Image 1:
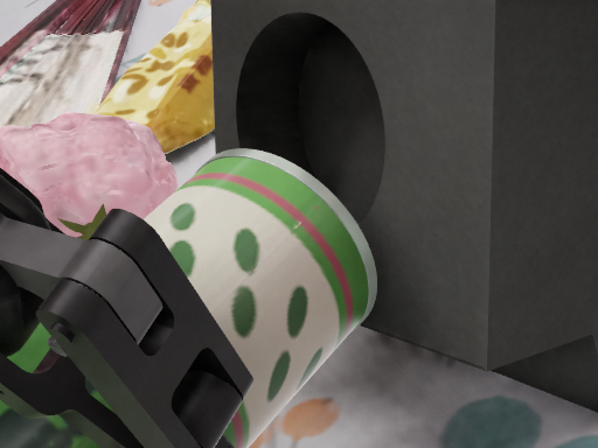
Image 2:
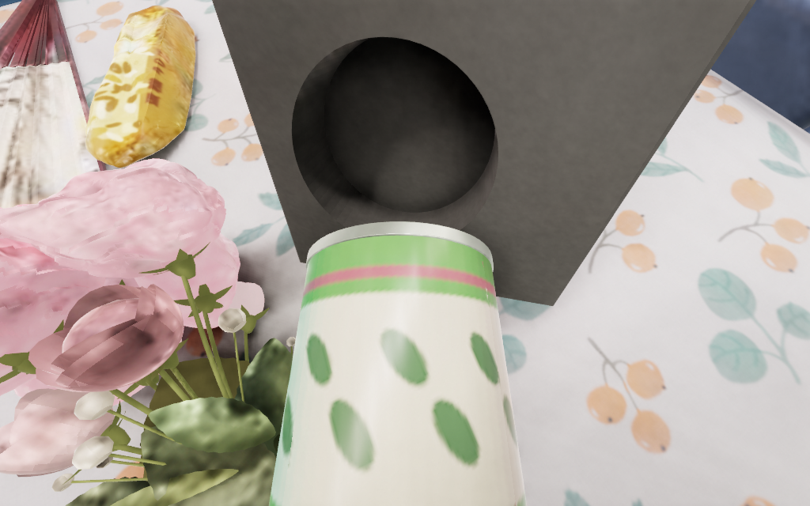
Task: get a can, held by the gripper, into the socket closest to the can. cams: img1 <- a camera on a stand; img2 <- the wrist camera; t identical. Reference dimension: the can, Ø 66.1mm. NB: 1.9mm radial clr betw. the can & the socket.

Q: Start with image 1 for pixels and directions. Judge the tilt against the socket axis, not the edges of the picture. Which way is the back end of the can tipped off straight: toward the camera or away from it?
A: The back end is tipped toward the camera.
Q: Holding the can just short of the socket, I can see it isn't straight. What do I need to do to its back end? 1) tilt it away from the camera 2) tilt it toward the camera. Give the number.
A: 1
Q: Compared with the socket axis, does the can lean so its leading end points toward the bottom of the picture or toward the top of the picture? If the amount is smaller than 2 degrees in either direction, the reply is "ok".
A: up
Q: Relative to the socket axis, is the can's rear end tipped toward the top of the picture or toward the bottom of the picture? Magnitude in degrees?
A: 24.8 degrees down
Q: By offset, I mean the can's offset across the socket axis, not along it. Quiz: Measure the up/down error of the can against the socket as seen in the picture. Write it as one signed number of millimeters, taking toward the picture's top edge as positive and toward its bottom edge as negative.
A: -32.3 mm
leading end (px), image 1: [282, 243]
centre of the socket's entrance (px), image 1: [305, 129]
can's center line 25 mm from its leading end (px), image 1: [232, 292]
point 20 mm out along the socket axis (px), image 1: [253, 137]
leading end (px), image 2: [400, 267]
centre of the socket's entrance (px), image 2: [389, 167]
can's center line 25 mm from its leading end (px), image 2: [399, 336]
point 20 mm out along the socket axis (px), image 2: [373, 198]
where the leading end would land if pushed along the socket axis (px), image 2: [408, 241]
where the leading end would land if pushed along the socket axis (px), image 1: [322, 234]
